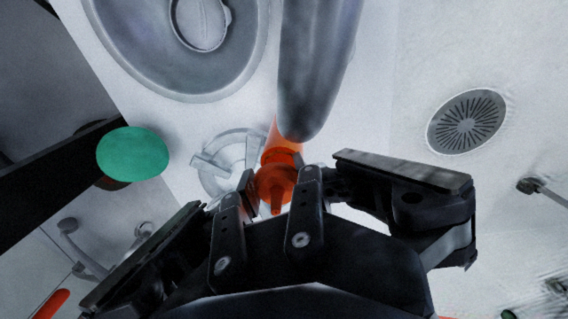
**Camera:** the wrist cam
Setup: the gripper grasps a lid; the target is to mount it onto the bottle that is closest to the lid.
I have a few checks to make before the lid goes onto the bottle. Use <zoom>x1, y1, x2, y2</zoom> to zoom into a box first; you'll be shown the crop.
<zoom>230, 140, 330, 240</zoom>
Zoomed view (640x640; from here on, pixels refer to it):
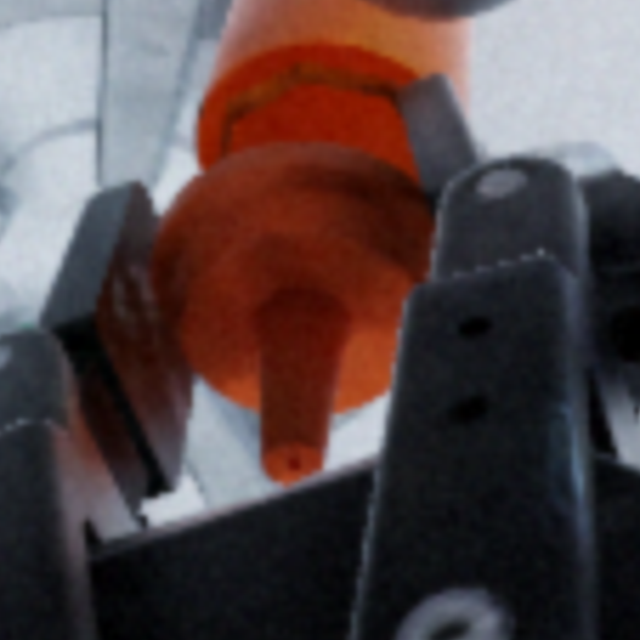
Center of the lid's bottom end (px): [302, 261]
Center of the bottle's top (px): [326, 175]
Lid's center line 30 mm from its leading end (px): [307, 452]
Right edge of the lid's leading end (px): [451, 269]
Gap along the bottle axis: 13.7 mm
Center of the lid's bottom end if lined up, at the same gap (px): [319, 241]
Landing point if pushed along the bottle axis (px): [310, 194]
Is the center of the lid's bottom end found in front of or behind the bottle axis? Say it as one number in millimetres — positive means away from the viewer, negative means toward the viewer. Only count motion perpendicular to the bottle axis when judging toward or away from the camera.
3.1
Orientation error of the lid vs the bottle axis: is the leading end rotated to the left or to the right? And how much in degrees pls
Left, 5°
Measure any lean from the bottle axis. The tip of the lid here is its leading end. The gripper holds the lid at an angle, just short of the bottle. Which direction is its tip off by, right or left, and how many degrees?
Left, 5 degrees
